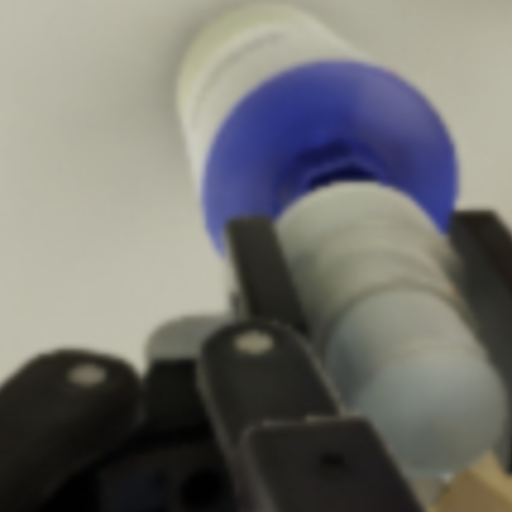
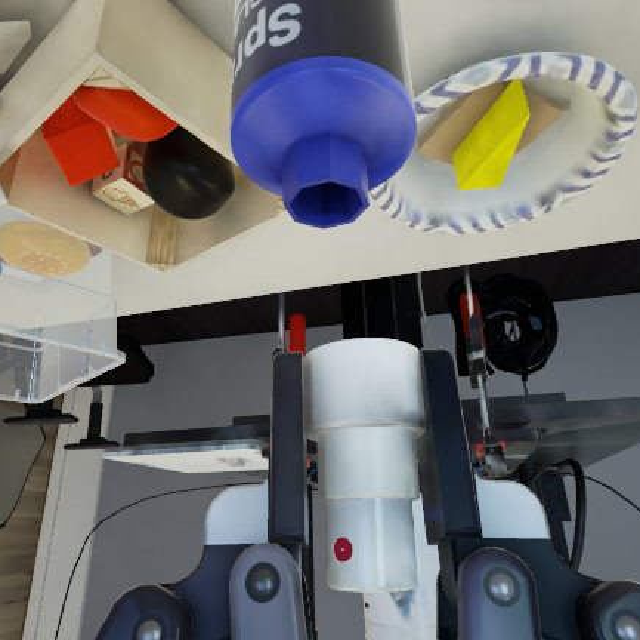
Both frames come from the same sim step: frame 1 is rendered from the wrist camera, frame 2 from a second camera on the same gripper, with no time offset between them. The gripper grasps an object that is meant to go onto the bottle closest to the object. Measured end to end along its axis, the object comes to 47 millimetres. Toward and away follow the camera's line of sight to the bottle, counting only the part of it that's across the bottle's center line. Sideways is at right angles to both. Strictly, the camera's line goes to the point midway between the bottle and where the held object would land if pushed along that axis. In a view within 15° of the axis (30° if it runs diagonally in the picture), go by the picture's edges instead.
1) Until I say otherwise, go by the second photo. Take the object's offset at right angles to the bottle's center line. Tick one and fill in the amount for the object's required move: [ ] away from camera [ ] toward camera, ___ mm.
Toward camera, 3.5 mm

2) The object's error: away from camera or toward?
Away from the camera.

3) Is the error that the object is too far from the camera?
Yes

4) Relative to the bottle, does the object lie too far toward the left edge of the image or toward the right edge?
It lies too far toward the right edge.
